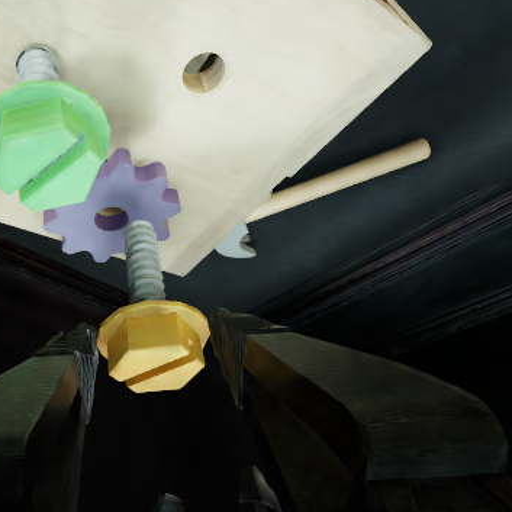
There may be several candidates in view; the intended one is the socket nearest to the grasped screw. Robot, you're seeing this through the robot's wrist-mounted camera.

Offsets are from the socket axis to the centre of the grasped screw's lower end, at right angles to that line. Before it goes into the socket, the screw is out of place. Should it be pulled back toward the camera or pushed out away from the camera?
Pushed out
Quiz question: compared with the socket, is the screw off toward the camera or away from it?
Toward it
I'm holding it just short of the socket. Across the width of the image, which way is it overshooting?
To the right.
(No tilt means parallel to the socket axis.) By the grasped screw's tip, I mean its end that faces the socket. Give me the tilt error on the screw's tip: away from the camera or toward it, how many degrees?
Away from the camera, 6°
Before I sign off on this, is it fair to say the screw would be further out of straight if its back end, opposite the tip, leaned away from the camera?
No
